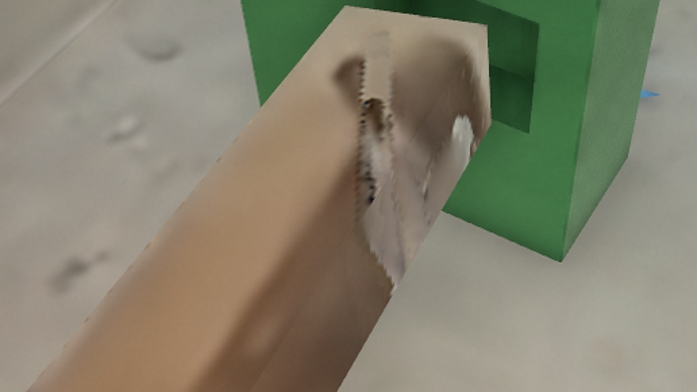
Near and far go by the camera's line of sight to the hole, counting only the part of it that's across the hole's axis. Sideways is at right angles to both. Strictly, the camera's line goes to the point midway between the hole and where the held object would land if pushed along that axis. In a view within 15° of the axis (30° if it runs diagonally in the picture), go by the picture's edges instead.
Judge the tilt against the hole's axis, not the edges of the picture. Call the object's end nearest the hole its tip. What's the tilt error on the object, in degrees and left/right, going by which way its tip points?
2° left

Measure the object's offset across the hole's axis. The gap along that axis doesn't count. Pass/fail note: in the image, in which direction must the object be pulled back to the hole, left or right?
Right

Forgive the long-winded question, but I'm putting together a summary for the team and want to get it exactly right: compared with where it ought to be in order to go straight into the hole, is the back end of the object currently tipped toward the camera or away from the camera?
Toward

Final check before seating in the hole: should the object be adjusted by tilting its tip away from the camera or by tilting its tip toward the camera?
It should be adjusted by tilting its tip 10° toward the camera.

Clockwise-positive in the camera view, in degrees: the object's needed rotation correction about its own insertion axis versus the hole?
8°

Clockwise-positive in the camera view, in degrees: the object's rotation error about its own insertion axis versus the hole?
-8°

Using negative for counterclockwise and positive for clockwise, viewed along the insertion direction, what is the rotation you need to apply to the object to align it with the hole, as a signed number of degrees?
+8°

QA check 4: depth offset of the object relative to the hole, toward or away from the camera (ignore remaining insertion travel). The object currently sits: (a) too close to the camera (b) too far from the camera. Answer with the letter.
b

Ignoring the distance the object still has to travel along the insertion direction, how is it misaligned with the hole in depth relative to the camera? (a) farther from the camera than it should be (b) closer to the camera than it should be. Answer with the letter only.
a

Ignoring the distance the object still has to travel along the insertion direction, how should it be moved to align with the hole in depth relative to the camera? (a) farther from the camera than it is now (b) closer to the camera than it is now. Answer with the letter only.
b
